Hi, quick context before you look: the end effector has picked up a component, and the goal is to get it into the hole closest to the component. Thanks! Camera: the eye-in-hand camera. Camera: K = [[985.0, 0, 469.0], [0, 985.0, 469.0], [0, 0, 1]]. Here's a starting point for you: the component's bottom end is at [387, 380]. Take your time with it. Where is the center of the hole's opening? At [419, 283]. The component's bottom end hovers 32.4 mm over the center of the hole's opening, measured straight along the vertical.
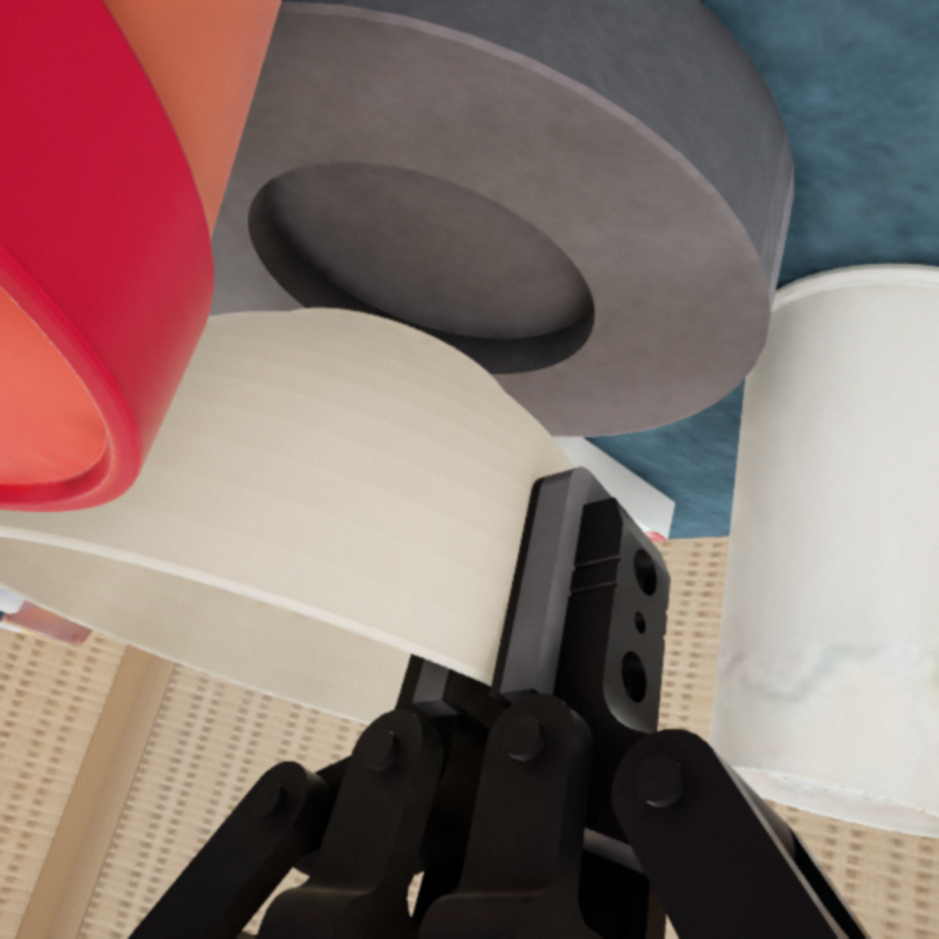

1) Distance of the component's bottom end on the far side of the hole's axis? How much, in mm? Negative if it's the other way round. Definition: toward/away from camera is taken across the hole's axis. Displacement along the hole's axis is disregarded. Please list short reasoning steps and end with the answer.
Leading end at [387, 380], hole at [419, 283]
Gap along the axis ≈ 32.4 mm
Pushed straight in, it lands at [433, 245]
Its miss has a component of 40.1 px toward the camera
Scale that way ≈ 2.37 px/mm
Offset = 40.1 / 2.37 = 16.9 mm
So: -16.9
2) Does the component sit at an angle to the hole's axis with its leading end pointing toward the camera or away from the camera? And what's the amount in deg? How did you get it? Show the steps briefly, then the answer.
Leading end at [387, 380]
50 mm back along its center line: [301, 620]
If it were straight, that would be at [305, 621]
The difference has a component of 0.4 px toward the camera
At about 0.88 px/mm, that's 0.4 / 0.88 = 0.5 mm
Its tail end leans asin(0.5 / 50) = 1° that way, so its leading end points away from the camera
So: Away, 1°
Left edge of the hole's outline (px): [247, 221]
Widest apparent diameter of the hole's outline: 364 px
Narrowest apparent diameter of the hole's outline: 181 px
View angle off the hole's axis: 61°
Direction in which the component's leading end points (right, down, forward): [0.28, -0.89, 0.35]
